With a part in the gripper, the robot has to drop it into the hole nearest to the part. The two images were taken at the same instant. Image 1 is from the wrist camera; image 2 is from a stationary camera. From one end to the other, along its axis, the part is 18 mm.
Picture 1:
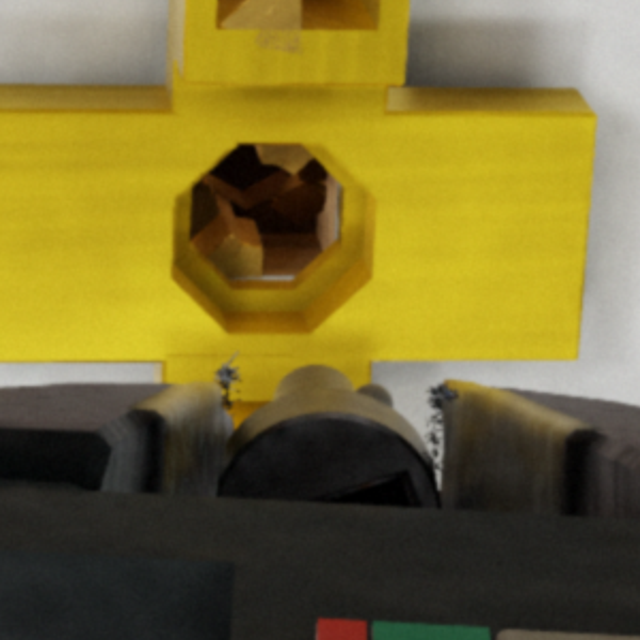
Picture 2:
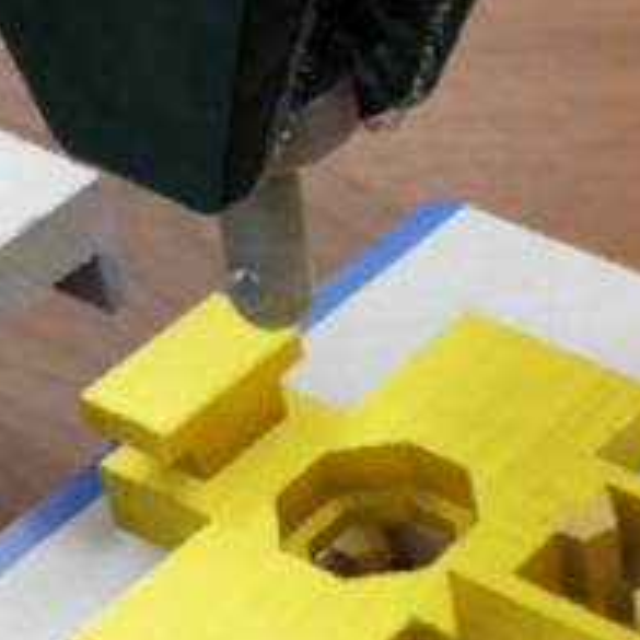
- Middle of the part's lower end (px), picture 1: (314, 395)
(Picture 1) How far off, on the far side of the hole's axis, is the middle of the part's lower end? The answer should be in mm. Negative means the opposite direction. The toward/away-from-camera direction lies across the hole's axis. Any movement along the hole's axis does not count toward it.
6
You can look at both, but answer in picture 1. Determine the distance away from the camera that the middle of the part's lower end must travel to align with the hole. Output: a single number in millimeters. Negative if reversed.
-6
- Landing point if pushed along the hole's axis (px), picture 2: (311, 491)
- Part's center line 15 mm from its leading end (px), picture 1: (324, 495)
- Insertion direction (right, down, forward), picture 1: [-0.11, -0.24, 0.97]
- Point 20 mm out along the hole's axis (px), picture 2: (335, 282)
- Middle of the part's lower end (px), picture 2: (275, 317)
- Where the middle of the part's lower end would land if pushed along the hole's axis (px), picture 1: (285, 308)
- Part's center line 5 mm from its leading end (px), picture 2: (266, 253)
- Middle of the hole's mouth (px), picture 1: (274, 238)
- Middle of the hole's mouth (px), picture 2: (375, 508)
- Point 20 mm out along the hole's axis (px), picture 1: (310, 345)
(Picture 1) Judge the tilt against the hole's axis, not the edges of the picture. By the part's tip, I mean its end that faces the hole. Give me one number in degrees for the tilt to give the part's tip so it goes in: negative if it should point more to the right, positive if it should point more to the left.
+5.2°
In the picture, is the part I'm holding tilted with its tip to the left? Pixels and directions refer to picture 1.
No
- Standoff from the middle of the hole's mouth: 16 mm
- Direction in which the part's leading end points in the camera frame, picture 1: [-0.02, -0.25, 0.97]
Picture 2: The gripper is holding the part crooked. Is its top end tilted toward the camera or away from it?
away
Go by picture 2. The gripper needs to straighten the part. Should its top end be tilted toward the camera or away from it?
toward
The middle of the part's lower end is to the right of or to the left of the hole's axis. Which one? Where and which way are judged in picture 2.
Left
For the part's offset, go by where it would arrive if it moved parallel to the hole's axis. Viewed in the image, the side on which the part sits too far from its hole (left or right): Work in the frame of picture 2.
Left
